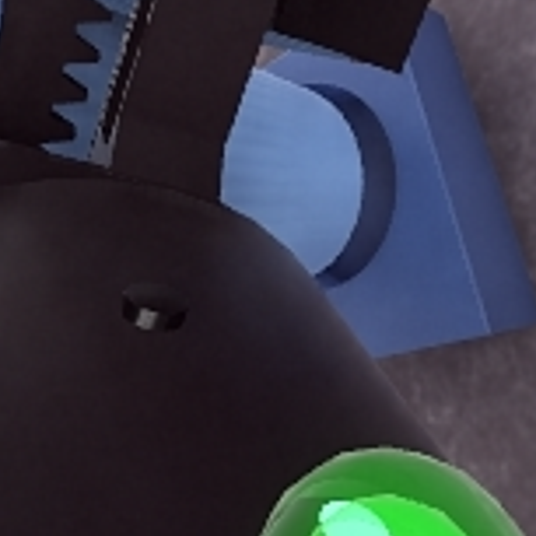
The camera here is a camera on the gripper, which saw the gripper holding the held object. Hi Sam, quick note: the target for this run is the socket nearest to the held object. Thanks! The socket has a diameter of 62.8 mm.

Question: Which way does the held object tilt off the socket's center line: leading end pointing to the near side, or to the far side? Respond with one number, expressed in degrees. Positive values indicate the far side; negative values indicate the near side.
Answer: 0
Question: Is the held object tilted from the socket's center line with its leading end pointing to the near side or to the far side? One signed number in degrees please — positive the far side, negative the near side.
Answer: 0
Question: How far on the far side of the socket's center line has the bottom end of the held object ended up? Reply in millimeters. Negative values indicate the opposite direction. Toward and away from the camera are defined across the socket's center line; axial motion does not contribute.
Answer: -4.9
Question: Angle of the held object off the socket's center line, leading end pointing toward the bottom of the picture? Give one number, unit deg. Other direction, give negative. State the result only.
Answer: 0
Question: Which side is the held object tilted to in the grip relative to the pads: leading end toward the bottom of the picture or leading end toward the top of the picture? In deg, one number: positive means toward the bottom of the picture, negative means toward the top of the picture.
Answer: -1
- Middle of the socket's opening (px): [307, 185]
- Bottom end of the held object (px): [285, 184]
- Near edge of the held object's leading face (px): [365, 190]
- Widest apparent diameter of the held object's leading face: 193 px
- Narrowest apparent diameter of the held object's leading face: 144 px
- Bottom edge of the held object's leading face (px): [278, 280]
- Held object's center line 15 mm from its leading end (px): [248, 181]
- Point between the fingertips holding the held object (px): [70, 151]
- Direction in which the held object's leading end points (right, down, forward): [0.70, 0.08, 0.71]
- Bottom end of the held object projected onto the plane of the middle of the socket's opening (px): [320, 187]
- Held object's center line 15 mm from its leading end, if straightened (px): [247, 181]
